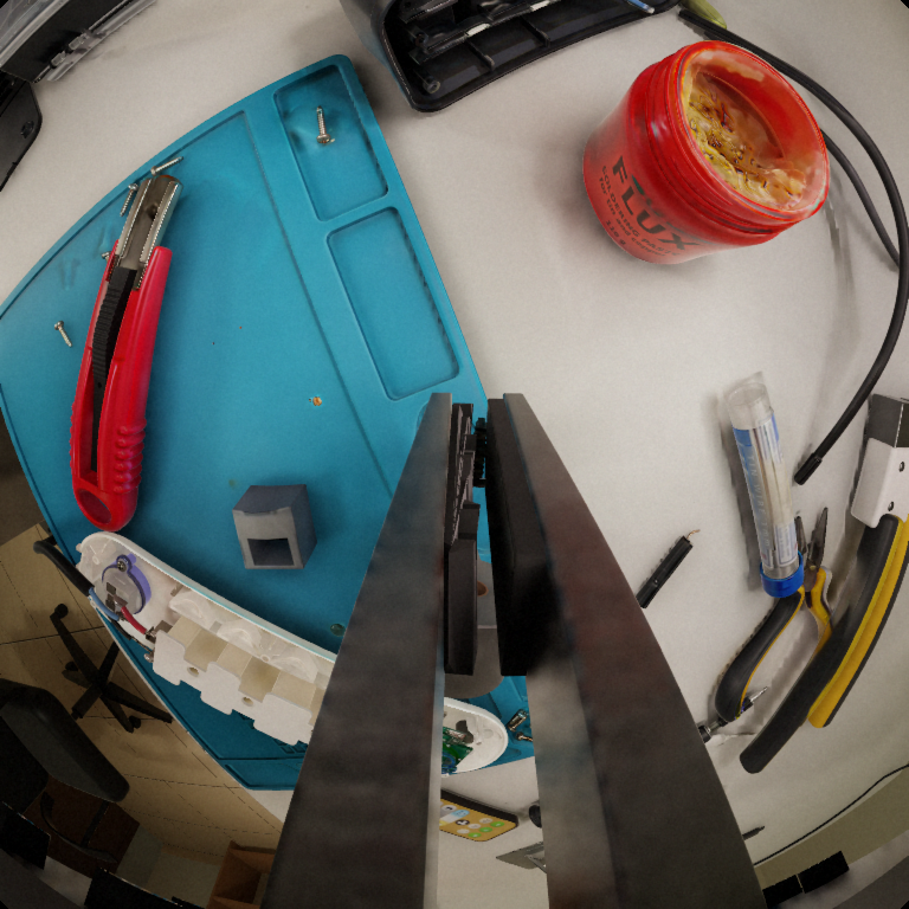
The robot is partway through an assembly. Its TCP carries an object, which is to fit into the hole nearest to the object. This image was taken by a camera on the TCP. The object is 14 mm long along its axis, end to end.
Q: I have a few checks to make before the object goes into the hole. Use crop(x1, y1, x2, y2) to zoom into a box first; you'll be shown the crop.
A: crop(320, 410, 570, 660)
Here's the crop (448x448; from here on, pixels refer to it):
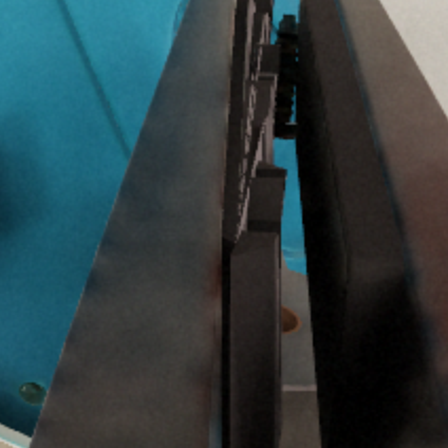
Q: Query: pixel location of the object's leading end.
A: (278, 138)
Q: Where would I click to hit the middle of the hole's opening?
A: (269, 317)
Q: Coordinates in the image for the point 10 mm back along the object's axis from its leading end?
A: (288, 48)
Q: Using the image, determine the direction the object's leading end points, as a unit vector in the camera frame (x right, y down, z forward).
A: [-0.11, 0.99, 0.03]
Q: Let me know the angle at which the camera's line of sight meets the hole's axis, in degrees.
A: 58 degrees
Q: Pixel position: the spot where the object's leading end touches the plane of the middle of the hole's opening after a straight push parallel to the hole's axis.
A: (240, 295)
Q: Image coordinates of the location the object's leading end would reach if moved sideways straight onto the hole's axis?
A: (311, 156)
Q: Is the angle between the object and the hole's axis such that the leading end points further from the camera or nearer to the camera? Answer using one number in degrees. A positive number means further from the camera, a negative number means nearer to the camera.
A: -13
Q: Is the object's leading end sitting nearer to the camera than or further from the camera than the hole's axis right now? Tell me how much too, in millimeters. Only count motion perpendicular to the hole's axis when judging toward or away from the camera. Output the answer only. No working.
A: Further, 3.2 mm
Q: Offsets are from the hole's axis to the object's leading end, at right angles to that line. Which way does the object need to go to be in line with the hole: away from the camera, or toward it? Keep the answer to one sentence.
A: It needs to go toward the camera.
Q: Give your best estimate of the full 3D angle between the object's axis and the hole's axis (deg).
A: 15 degrees
